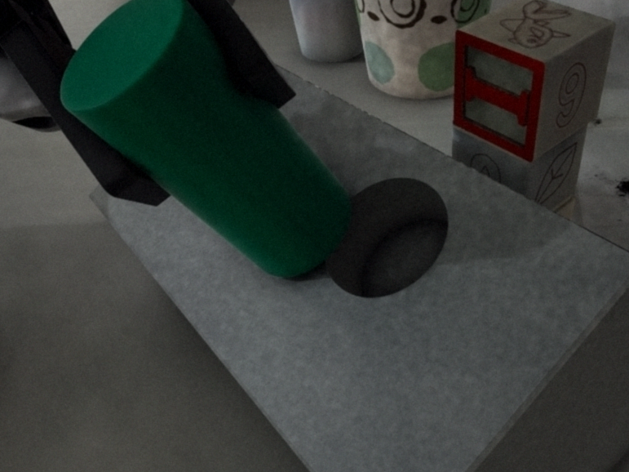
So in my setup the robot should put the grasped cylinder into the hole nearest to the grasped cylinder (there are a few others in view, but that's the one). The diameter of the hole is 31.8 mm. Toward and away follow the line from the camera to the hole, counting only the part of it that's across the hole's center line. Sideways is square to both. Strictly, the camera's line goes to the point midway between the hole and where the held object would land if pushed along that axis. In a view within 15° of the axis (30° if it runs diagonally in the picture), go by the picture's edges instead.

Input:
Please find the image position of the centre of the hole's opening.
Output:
(383, 235)

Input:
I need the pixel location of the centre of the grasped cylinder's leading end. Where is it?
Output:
(301, 226)

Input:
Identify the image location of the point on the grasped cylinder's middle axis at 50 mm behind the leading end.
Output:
(157, 84)

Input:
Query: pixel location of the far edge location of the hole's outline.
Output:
(348, 201)

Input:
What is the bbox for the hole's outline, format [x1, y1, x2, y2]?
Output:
[324, 177, 448, 297]

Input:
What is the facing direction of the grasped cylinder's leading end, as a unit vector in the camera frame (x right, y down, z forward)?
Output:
[0.46, 0.48, 0.75]

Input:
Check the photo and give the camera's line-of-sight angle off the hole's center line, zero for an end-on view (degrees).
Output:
42°

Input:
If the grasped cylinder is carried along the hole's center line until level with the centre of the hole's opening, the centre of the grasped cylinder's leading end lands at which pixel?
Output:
(305, 230)

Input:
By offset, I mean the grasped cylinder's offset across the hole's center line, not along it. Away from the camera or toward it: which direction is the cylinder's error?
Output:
Away from the camera.

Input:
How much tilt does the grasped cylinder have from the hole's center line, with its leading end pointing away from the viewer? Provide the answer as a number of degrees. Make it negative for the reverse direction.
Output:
-1

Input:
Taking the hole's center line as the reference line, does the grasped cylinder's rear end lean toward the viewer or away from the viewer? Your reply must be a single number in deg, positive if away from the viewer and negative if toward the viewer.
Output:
1

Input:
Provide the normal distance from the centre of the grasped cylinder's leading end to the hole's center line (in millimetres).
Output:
22.9 mm
